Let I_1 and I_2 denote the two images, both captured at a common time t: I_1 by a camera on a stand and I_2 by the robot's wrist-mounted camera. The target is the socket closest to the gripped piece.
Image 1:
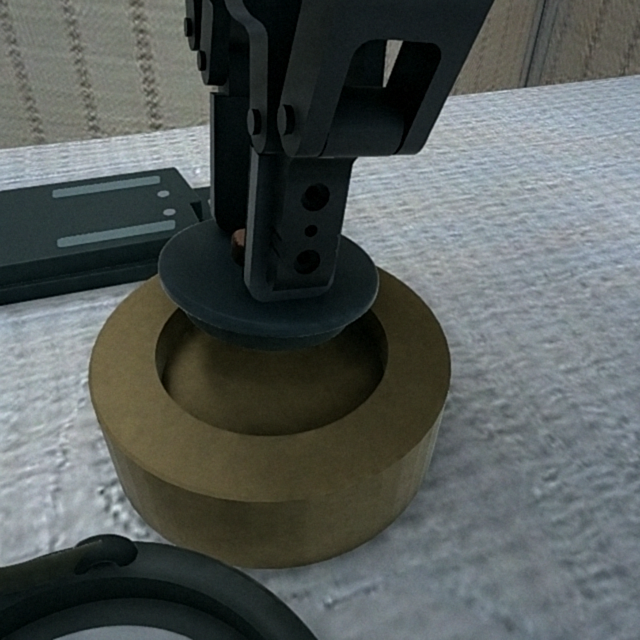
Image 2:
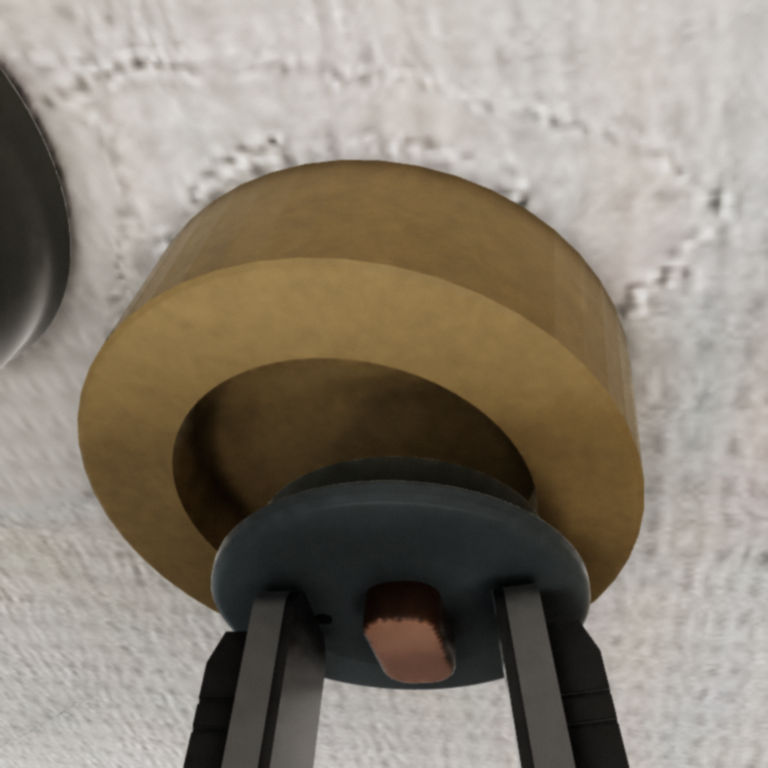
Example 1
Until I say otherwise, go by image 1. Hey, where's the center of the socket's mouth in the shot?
x=273, y=342
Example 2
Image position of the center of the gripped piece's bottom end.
x=268, y=299
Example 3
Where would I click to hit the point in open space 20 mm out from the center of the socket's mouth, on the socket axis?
x=271, y=287
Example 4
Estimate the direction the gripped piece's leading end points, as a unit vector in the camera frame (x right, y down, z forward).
[-0.12, 0.81, 0.57]
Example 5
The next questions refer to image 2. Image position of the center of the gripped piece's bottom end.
x=401, y=544
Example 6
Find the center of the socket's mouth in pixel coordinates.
x=351, y=503
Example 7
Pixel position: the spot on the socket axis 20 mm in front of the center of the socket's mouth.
x=329, y=594
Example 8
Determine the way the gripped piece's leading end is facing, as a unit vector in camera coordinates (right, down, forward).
[0.05, -0.73, 0.68]
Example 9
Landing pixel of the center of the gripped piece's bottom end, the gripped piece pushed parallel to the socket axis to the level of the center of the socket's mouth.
x=407, y=510
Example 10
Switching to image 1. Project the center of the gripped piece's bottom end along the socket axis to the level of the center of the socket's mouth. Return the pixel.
x=268, y=319
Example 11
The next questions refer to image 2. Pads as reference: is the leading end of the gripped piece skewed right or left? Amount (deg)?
1° right
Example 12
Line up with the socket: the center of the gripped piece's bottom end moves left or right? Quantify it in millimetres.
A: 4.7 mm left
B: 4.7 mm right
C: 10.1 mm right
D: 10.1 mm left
D
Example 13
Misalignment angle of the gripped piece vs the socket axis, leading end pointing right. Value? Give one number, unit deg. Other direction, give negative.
-6
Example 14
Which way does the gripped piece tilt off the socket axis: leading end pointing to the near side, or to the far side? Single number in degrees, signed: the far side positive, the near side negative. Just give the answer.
-6
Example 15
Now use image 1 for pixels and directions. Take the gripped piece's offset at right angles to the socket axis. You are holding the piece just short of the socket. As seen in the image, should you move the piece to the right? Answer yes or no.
Yes
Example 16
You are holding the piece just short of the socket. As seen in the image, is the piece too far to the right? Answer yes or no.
No
